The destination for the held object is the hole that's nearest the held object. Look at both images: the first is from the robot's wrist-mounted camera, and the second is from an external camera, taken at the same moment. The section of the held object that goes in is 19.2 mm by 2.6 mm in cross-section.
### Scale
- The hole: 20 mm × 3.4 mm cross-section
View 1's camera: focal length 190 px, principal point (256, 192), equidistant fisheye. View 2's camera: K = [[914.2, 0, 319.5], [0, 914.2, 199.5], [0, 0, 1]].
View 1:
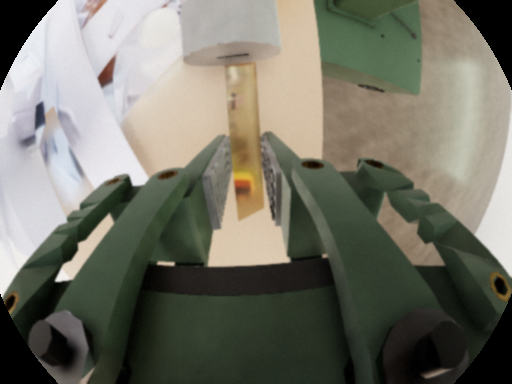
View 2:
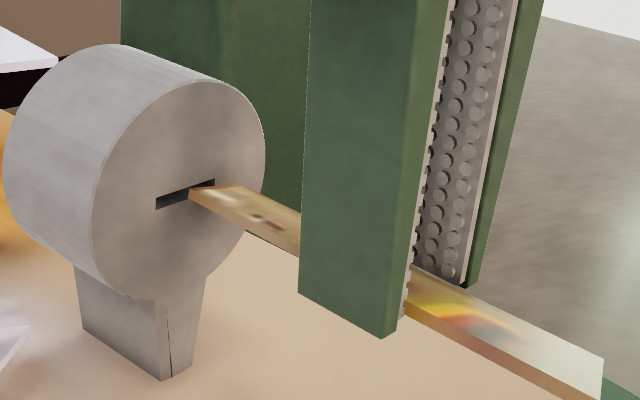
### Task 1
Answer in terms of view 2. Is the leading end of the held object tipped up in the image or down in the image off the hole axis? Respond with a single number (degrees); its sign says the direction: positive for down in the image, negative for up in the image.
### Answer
-1
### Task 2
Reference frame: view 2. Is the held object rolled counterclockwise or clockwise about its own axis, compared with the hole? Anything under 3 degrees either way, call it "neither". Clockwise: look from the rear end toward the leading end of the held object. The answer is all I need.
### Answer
Clockwise
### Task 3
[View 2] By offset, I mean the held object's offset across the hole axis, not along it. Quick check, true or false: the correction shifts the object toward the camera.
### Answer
True
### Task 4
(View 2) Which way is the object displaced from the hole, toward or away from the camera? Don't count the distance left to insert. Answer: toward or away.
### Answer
away
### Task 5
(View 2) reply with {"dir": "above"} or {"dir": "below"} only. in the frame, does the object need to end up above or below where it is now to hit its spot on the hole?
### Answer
{"dir": "below"}
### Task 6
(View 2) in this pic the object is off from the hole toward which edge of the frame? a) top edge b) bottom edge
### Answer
a
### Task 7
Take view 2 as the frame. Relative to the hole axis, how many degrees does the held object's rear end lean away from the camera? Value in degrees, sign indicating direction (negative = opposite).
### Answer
-1
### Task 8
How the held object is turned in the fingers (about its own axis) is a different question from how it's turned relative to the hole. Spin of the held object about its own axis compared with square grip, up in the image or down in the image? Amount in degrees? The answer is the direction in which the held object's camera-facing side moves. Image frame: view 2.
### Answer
Up, 13 degrees
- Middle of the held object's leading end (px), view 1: (240, 62)
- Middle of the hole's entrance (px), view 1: (232, 56)
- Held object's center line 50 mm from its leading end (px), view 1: (245, 140)
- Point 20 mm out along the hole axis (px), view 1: (235, 86)
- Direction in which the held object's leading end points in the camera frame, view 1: [-0.06, -0.88, -0.47]
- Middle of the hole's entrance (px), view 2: (186, 193)
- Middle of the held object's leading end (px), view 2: (213, 190)
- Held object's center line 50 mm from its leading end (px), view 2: (366, 267)
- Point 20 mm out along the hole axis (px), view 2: (242, 221)
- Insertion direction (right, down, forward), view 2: [-0.76, -0.34, 0.55]
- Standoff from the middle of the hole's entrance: 5.4 mm
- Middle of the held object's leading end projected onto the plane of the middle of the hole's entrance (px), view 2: (198, 182)
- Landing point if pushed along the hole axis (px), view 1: (239, 54)
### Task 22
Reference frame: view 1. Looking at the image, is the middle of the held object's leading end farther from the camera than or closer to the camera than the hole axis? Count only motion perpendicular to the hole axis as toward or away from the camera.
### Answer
Closer
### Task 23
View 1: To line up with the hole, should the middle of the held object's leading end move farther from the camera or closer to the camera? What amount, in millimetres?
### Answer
Farther, 2.0 mm
